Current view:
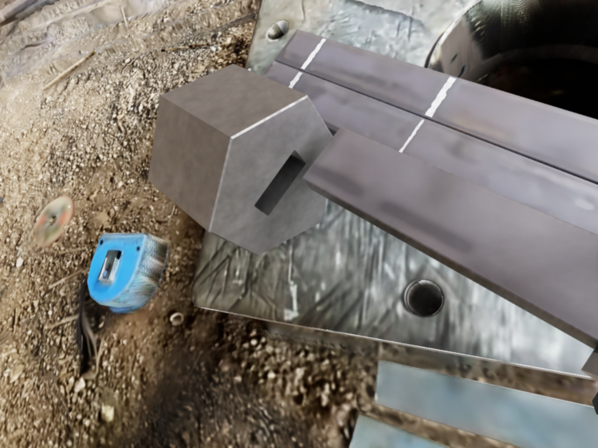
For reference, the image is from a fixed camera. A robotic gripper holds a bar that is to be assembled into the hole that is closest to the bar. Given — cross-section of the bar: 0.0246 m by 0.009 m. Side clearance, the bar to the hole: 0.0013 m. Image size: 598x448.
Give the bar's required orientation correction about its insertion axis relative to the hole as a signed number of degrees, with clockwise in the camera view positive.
-4°
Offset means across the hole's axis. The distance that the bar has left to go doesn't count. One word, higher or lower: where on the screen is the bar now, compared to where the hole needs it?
higher
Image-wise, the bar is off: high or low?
High
